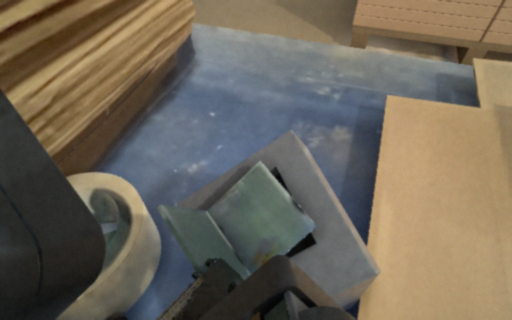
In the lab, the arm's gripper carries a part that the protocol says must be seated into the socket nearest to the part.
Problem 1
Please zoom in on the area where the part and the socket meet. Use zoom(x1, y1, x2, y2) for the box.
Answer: zoom(190, 120, 390, 320)
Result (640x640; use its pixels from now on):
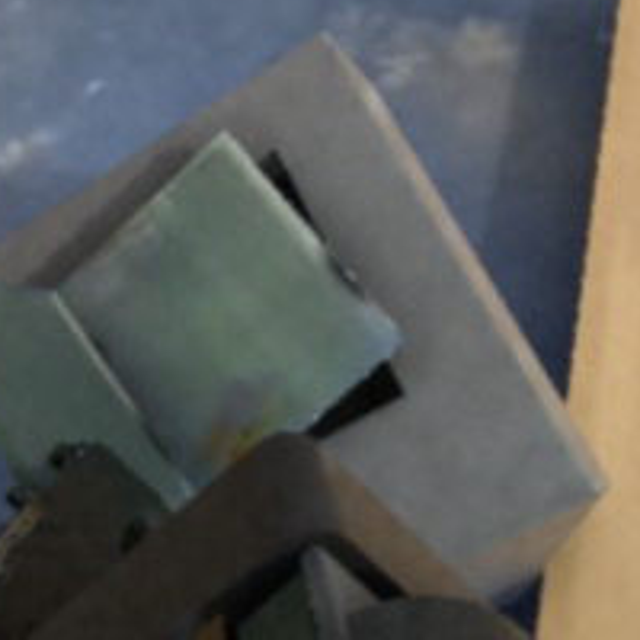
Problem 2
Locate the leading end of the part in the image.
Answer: (216, 318)
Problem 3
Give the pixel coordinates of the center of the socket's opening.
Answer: (225, 329)
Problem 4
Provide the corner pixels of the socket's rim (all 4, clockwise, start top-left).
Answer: (76, 275), (275, 149), (404, 394), (171, 521)
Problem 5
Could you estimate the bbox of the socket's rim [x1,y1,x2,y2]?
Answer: [76, 149, 404, 521]
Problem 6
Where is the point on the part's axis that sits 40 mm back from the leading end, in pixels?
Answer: (106, 305)
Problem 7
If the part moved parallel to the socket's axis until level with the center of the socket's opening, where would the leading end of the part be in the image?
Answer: (227, 321)
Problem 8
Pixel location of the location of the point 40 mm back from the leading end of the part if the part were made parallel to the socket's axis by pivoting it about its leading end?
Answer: (89, 287)
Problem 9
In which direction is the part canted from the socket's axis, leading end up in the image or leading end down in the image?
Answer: Up
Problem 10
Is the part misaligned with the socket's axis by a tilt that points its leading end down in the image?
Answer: No
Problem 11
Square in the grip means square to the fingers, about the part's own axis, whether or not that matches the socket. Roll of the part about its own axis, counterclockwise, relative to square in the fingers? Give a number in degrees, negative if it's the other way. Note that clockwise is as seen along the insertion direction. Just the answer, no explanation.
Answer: 1.2
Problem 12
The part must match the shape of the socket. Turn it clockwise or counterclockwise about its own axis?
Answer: Clockwise
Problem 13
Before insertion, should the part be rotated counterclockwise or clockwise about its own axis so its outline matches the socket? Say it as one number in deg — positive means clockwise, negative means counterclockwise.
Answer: 12.1
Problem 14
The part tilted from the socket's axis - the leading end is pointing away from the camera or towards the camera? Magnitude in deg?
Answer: Away, 4.4°
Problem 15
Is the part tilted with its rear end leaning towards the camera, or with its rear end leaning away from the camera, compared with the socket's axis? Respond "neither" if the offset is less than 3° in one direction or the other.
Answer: Towards
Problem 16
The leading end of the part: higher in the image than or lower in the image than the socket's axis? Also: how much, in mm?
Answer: Higher, 1.4 mm
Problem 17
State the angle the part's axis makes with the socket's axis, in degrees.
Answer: 5.0°
